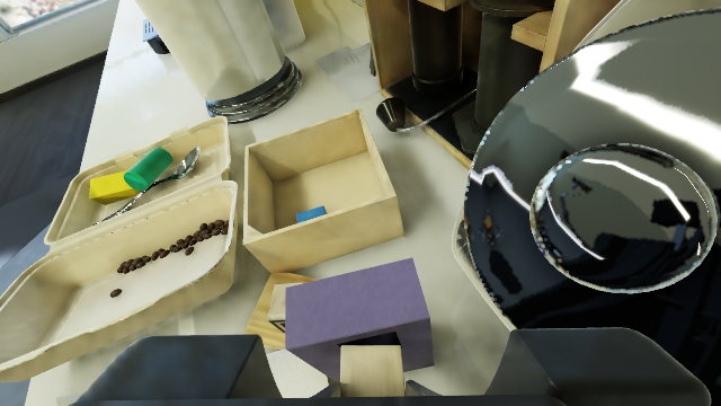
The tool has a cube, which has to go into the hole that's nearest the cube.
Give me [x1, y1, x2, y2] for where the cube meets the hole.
[290, 276, 420, 406]
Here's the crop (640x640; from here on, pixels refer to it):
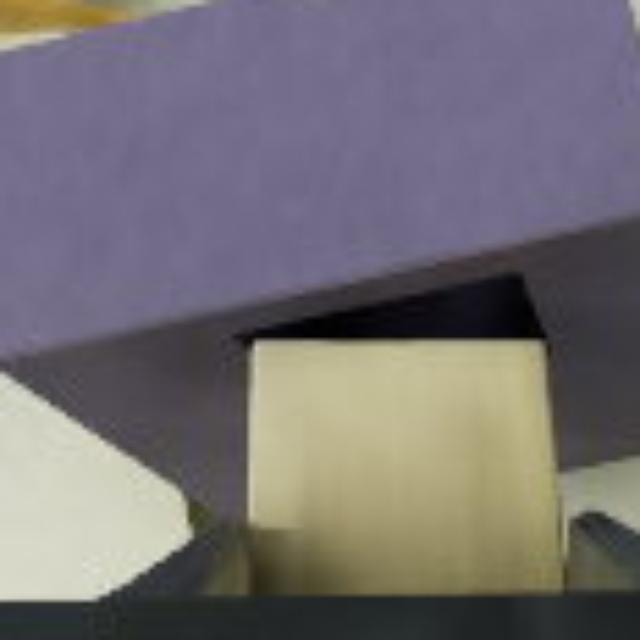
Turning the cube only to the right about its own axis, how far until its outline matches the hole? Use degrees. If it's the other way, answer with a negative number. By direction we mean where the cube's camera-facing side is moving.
-12
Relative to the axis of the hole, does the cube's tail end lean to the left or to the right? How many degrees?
Left, 8°
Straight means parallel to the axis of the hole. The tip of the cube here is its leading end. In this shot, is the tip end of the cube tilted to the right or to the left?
It's tilted to the right.
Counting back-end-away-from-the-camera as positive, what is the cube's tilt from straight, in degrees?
-4 degrees
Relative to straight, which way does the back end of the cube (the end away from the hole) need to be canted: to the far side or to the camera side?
Far side
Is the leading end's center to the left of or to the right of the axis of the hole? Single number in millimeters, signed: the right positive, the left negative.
-2
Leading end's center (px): [396, 392]
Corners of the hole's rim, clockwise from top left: [232, 334], [520, 270], [552, 352], [303, 407]
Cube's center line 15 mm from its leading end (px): [400, 553]
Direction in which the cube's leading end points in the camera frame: [0.00, -0.72, 0.69]
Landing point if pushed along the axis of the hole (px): [388, 341]
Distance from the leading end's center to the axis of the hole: 2 mm
